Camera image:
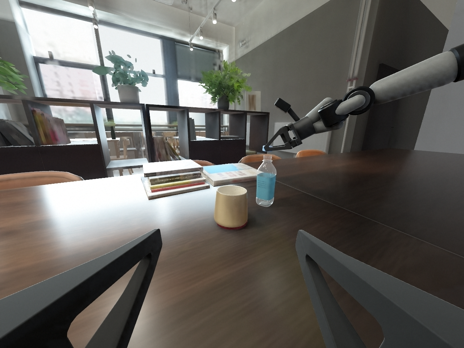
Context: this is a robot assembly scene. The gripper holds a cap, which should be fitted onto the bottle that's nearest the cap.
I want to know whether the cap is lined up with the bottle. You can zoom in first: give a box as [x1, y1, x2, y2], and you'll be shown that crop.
[210, 110, 310, 210]
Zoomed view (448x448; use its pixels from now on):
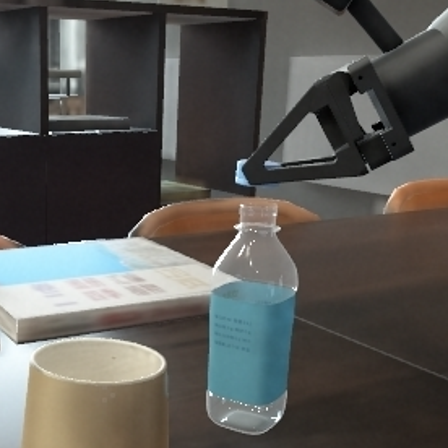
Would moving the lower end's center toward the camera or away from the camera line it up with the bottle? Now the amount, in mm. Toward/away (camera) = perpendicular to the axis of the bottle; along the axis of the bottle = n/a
Can't tell exactly from this view: somewhere between 27.0 mm toward and 4.0 mm away. I'd look again from closer, or from another side.
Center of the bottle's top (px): [258, 204]
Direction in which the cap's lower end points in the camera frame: [-0.07, 0.96, 0.28]
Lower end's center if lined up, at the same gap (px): [260, 185]
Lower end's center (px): [257, 184]
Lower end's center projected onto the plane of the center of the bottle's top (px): [255, 203]
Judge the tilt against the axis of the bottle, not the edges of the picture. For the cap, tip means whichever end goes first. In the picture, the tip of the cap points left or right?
left
